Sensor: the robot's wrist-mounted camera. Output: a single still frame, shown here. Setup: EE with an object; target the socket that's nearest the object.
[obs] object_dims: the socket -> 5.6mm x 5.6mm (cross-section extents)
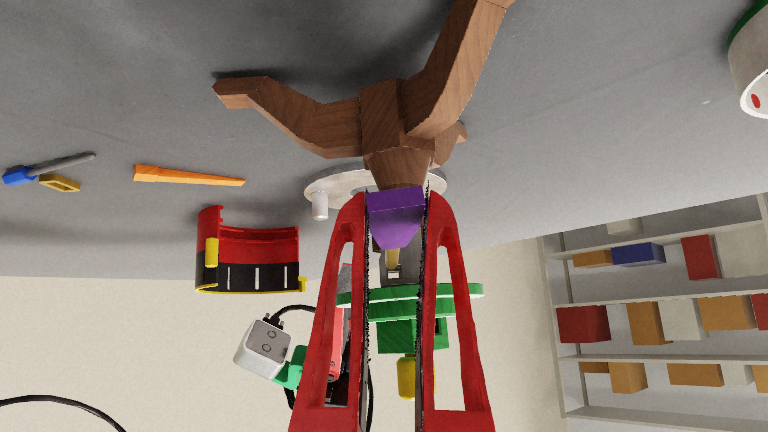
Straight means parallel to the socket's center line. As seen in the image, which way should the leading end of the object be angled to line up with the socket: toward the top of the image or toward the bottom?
top

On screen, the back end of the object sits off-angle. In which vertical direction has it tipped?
Up

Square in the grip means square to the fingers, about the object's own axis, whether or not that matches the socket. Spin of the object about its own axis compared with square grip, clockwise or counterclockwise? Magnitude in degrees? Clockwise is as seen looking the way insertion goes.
10 degrees counterclockwise

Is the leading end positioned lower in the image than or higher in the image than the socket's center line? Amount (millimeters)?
2.1 mm higher

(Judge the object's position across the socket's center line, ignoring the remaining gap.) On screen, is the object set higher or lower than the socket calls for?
higher

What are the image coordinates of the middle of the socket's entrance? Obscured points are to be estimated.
(394, 271)

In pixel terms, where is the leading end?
(391, 264)

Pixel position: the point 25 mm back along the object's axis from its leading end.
(392, 247)

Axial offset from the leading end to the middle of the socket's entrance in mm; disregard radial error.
Can't tell exactly from nearly end-on: about 1 to 23 mm. A look from the side would settle it.

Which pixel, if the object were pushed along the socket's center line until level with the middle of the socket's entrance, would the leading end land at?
(390, 267)
